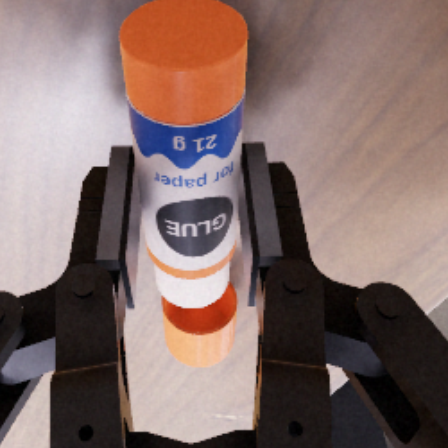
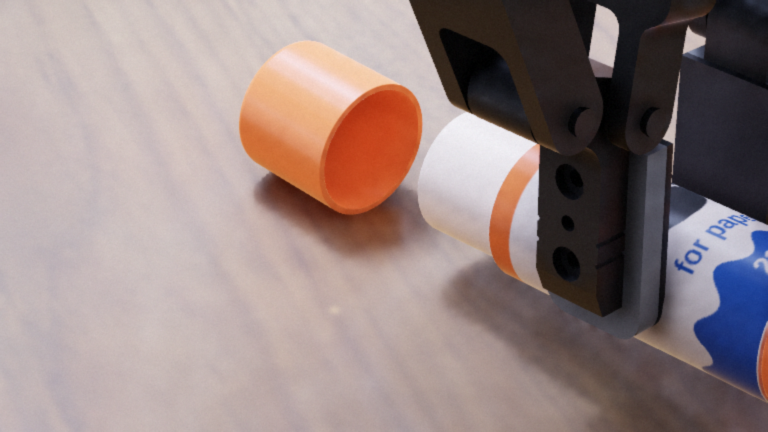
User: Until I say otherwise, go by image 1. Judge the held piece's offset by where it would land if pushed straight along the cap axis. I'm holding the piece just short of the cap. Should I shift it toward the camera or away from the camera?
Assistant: I should shift it away from the camera.
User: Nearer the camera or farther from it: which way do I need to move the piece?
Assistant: Farther from it.
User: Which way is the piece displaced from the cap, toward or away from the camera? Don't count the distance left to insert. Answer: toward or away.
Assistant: toward
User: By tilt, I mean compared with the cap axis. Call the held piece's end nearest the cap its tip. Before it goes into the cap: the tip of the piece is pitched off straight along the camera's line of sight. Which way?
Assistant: Away from the lens
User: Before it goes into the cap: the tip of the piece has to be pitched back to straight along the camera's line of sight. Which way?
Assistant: Toward the lens
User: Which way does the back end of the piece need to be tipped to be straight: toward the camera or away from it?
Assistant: The back end needs to be tipped away from the camera.
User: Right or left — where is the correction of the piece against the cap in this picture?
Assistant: Right
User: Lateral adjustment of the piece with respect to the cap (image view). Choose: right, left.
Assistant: Right
